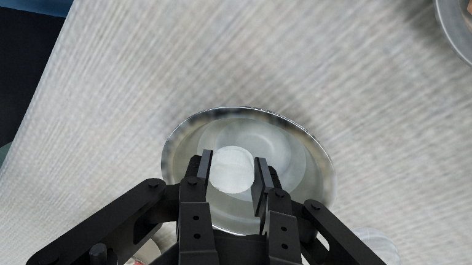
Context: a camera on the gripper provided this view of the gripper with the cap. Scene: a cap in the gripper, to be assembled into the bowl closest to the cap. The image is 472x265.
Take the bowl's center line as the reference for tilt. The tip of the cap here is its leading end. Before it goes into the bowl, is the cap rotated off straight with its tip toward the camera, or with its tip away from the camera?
It's rotated with its tip toward the camera.
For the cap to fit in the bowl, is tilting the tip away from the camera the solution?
Yes
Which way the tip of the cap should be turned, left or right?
It should be turned to the right.
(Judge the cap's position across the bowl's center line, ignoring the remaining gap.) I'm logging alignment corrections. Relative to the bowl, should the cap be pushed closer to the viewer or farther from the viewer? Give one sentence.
It should be pushed farther from the viewer.
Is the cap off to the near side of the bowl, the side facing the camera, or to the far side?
near
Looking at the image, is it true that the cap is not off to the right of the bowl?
Yes
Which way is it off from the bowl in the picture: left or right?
Left
